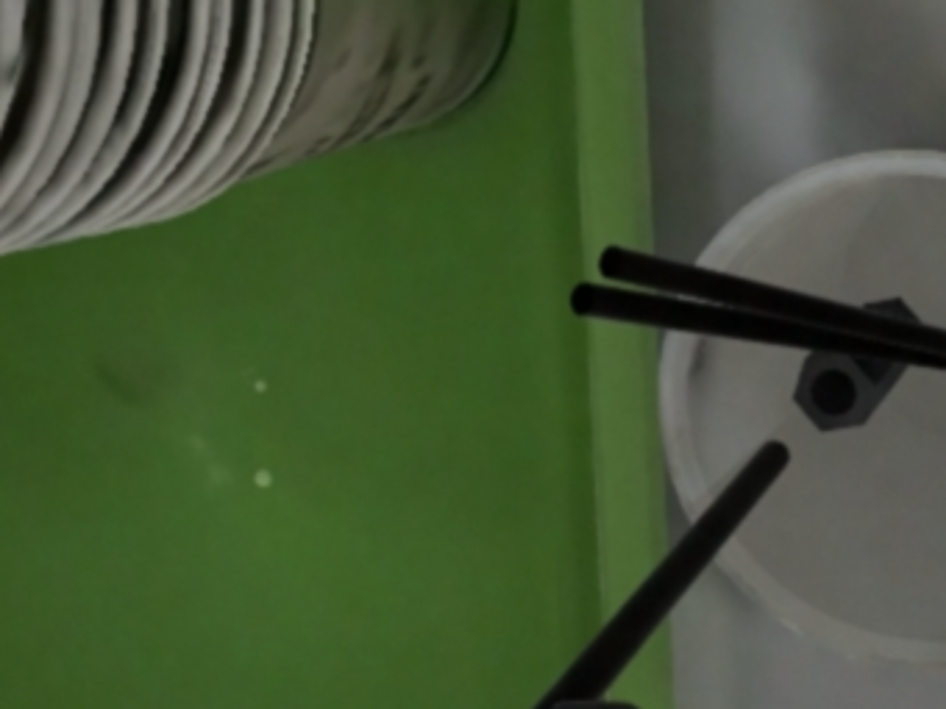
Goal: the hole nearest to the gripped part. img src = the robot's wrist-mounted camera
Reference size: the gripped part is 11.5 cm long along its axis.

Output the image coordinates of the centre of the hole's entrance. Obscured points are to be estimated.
[833, 392]

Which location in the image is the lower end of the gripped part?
[774, 455]

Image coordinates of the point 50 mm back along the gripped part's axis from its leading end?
[634, 623]

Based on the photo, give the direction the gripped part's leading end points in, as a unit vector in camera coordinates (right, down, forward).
[0.31, -0.17, 0.94]

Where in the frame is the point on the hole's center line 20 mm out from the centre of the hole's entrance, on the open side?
[802, 426]

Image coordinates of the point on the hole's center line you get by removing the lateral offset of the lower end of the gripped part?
[775, 455]

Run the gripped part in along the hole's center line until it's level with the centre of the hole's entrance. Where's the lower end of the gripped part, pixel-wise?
[833, 391]

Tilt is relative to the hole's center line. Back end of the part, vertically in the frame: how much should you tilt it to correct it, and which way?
4°, up

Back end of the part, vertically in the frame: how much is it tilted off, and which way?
4°, down

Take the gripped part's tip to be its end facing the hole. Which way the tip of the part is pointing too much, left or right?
It points too much to the right.

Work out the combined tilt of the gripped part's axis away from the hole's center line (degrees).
4°
